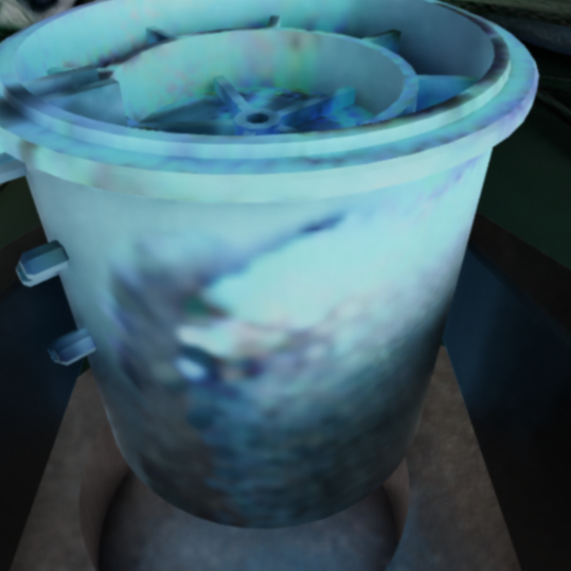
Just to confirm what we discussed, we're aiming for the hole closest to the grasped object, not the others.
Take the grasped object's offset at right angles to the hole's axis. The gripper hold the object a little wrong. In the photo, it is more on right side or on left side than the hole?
Right side

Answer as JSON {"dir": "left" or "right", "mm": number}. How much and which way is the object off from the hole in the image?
{"dir": "right", "mm": 4.0}

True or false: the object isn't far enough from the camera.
False

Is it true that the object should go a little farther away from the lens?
No

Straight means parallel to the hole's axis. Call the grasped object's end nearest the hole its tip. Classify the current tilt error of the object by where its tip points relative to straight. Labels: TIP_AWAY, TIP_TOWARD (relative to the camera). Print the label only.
TIP_AWAY

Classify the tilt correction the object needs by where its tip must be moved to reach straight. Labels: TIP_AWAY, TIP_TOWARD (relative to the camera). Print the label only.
TIP_TOWARD

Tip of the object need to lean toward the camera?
Yes
